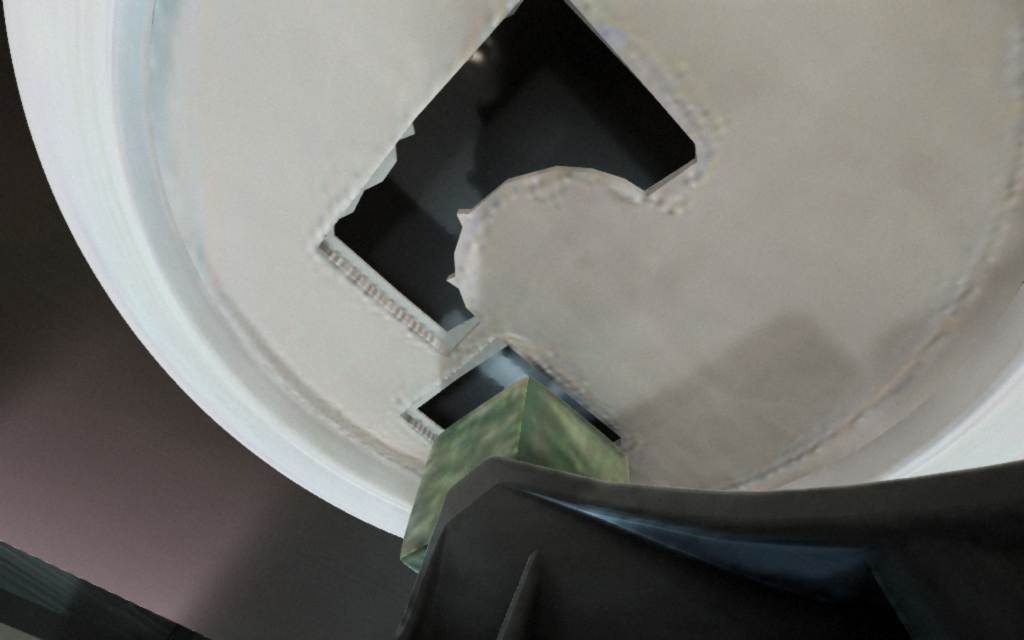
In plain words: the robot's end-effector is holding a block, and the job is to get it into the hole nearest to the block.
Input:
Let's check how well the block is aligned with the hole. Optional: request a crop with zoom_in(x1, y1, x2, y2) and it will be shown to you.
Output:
zoom_in(280, 110, 810, 640)
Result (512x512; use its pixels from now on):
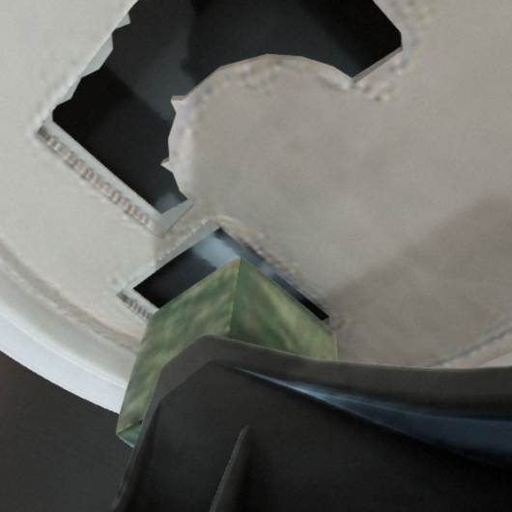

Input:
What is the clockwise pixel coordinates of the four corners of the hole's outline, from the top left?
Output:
(113, 296), (211, 219), (335, 320), (229, 379)

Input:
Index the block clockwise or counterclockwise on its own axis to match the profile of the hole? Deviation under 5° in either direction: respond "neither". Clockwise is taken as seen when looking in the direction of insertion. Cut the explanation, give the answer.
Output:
neither

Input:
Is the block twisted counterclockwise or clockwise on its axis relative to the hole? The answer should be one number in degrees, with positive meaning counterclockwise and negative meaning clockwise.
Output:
-2.2

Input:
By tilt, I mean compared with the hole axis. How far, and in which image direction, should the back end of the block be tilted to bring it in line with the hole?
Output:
2.2° to the left

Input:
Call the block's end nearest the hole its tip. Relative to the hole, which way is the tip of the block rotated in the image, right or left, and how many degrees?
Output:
Left, 2.2 degrees

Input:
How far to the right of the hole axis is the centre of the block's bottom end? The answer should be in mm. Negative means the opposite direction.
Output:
4.9

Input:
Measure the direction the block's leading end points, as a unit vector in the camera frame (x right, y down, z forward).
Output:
[0.12, -0.60, 0.79]

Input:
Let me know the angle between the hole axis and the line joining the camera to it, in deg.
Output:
47.6°

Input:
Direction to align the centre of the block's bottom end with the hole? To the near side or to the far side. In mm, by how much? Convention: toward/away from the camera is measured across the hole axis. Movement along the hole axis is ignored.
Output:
far side, 1.4 mm

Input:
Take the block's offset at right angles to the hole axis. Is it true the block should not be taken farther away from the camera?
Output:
No

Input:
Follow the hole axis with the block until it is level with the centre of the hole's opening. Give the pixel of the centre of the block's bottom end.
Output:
(243, 308)

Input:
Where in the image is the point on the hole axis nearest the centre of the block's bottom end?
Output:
(218, 322)

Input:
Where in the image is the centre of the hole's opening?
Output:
(221, 308)
